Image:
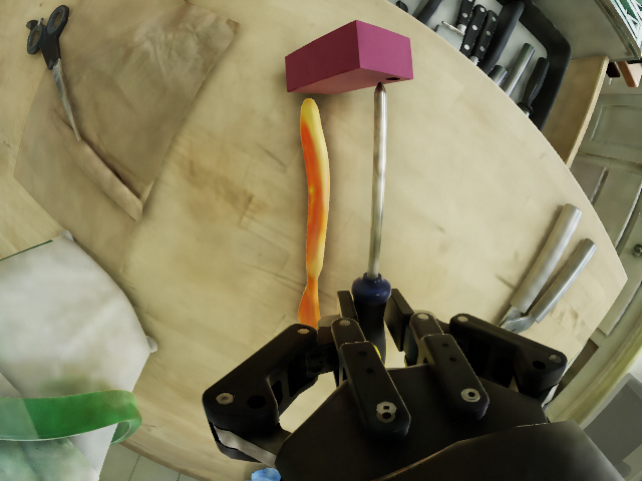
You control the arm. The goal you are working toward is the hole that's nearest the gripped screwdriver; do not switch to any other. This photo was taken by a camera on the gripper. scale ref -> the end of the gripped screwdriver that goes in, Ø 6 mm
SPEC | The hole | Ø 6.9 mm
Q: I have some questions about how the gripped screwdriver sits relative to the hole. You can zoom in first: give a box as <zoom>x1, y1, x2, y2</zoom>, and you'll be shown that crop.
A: <zoom>330, 30, 440, 140</zoom>
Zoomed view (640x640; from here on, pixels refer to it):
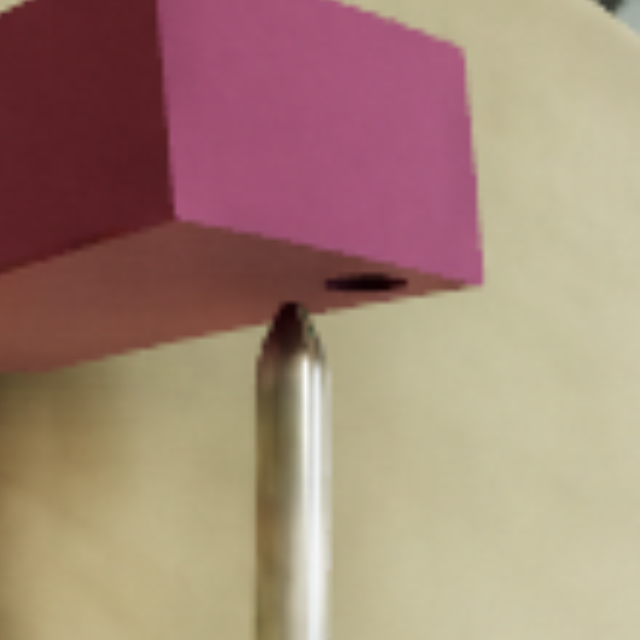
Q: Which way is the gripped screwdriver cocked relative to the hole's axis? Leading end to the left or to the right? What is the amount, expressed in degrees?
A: 3 deg right
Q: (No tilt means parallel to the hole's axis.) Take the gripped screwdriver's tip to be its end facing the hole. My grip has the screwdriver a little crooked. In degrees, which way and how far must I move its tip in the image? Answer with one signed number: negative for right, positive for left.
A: 3°
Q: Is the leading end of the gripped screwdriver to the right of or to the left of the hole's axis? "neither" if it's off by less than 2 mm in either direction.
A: left
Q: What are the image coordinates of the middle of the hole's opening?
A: (365, 283)
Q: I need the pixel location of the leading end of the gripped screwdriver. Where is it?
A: (292, 304)
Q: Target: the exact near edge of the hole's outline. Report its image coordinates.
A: (365, 275)
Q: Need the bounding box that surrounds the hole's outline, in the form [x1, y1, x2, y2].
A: [322, 275, 408, 292]
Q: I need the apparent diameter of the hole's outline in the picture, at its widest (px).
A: 86
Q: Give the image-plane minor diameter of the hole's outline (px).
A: 17
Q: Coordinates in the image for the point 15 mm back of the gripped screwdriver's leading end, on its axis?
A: (292, 482)
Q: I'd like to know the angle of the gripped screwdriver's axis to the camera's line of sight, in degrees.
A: 78
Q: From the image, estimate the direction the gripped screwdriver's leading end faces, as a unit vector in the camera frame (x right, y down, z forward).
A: [-0.01, -0.94, -0.35]
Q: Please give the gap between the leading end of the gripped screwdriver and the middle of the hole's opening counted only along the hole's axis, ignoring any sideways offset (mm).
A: 1.6
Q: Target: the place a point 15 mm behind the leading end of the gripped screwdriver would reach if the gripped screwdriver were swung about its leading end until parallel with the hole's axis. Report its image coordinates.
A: (302, 482)
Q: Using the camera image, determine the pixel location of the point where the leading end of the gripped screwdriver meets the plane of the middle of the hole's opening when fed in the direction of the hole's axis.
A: (291, 285)
